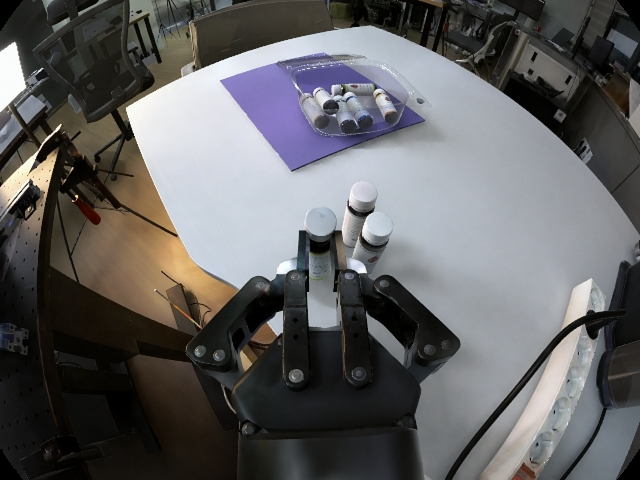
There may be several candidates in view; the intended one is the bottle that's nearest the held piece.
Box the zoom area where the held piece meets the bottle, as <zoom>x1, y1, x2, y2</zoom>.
<zoom>280, 170, 380, 270</zoom>
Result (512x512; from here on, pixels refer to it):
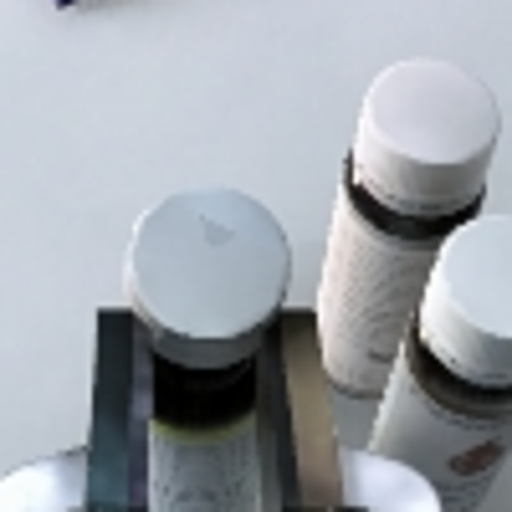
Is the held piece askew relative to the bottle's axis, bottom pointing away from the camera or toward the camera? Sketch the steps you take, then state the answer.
If it were straight, the held piece would be seen about 31° from end-on
It's seen about 18° from end-on
Its rear end leans 31 - 18 = 13° toward the camera, so its bottom points away from the camera
Final answer: Away
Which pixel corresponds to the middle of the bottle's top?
(201, 324)
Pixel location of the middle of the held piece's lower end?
(204, 292)
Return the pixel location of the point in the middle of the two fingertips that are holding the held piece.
(205, 363)
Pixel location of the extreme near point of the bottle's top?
(198, 374)
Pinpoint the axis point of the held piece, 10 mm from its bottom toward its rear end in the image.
(207, 269)
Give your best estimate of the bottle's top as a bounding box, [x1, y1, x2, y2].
[144, 275, 257, 374]
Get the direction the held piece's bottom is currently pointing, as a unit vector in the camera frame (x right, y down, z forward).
[-0.04, 0.25, 0.97]
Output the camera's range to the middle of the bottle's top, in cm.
19.0 cm
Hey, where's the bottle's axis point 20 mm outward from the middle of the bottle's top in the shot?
(205, 247)
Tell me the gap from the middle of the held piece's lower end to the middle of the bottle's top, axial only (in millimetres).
8.1
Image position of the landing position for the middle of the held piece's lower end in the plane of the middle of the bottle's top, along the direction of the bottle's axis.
(202, 322)
